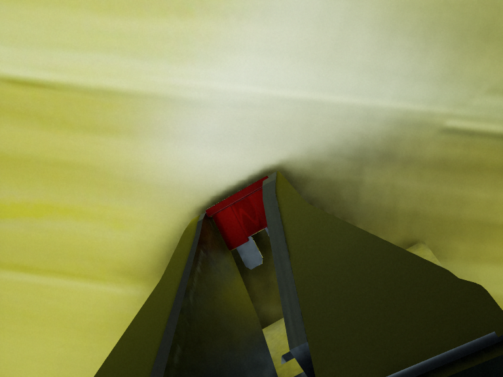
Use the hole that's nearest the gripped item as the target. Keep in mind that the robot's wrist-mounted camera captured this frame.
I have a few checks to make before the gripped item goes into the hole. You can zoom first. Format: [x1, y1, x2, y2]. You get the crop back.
[170, 127, 420, 377]
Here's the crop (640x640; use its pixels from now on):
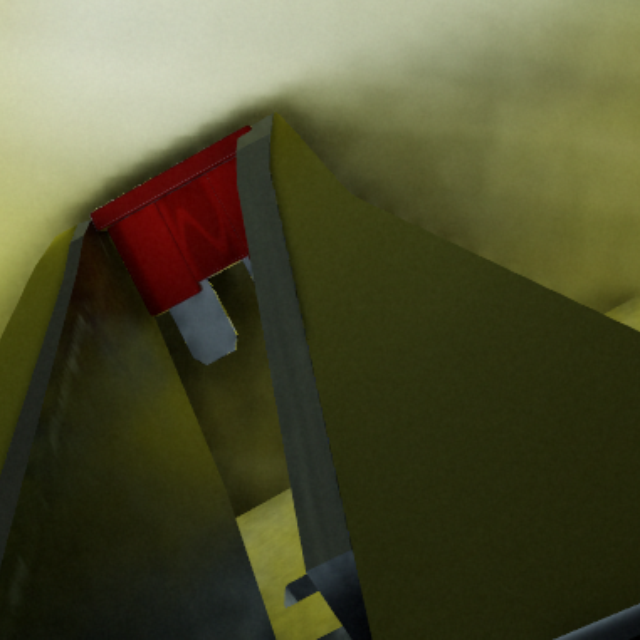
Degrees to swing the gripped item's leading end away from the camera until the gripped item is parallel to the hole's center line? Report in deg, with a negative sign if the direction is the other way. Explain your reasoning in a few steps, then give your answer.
If it were straight, the gripped item would be seen about 72° from end-on
It's seen about 89° from end-on
Its rear end leans 89 - 72 = 17° away from the camera, so its leading end points toward the camera
Answer: 17
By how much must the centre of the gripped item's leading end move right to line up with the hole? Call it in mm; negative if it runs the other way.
-4.2
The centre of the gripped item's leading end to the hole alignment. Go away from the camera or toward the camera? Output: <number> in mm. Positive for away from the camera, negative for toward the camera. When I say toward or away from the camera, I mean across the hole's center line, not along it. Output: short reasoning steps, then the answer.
Leading end at (260, 337), hole at (363, 555)
Gap along the axis ≈ 23.3 mm
Pushed straight in, it lands at (382, 510)
Its miss has a component of 24.6 px away from the camera
Scale that way ≈ 4.83 px/mm
Offset = 24.6 / 4.83 = 5.1 mm
Answer: -5.1
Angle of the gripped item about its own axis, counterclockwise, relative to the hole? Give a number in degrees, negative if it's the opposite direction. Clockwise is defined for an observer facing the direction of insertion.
1
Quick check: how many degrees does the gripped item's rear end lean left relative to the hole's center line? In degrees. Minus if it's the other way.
-8
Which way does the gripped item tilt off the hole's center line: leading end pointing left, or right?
Left
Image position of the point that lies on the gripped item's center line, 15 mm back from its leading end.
(193, 207)
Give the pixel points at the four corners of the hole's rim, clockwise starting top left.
(284, 585), (442, 500), (447, 522), (284, 609)
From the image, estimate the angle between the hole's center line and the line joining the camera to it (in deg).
61°
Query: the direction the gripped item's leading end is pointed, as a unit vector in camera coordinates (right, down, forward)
[0.46, 0.88, -0.14]
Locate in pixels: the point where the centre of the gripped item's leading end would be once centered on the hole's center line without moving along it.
(235, 375)
